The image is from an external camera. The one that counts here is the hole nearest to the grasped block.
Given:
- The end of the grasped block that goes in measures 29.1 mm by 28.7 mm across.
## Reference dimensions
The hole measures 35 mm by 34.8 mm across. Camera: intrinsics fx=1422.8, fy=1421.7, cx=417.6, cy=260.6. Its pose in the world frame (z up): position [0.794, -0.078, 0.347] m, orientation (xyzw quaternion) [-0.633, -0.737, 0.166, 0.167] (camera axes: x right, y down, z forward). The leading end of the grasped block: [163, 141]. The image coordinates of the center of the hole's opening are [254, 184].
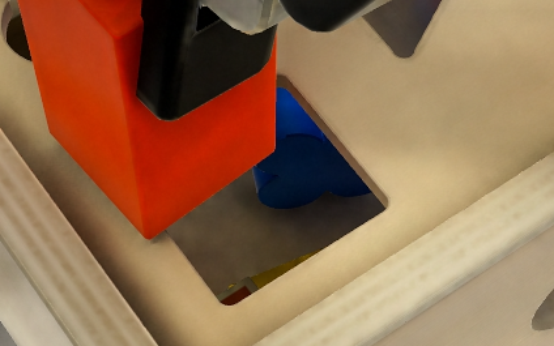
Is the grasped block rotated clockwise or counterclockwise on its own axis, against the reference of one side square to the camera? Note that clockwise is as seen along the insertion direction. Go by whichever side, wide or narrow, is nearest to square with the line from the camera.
Counterclockwise
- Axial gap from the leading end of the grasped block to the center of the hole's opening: 1.3 mm
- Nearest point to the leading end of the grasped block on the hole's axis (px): [254, 181]
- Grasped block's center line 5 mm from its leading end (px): [161, 126]
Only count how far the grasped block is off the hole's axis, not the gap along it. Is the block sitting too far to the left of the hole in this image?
Yes
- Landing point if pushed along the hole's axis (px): [163, 145]
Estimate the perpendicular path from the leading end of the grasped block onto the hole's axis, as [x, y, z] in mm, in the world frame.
[5.3, 17.4, 0.0]
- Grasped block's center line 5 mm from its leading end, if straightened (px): [159, 126]
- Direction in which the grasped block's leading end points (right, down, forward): [-0.10, 0.44, 0.89]
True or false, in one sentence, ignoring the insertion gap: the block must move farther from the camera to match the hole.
False, it must not move farther from the camera.
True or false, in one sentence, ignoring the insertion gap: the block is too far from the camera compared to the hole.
True, it is too far from the camera.
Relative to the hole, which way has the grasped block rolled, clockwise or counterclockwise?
Counterclockwise
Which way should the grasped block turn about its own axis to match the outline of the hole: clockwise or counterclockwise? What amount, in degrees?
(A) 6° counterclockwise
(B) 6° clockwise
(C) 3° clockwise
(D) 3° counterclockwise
B
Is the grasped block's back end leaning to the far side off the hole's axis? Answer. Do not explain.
No
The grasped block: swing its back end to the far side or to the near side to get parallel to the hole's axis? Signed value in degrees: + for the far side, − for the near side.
+2
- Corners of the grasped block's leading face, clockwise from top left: [46, 132], [176, 46], [278, 151], [148, 244]
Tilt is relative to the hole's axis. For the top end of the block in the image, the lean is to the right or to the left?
right
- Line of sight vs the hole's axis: 31°
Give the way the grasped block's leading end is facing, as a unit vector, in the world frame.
[0.00, -0.07, -1.00]
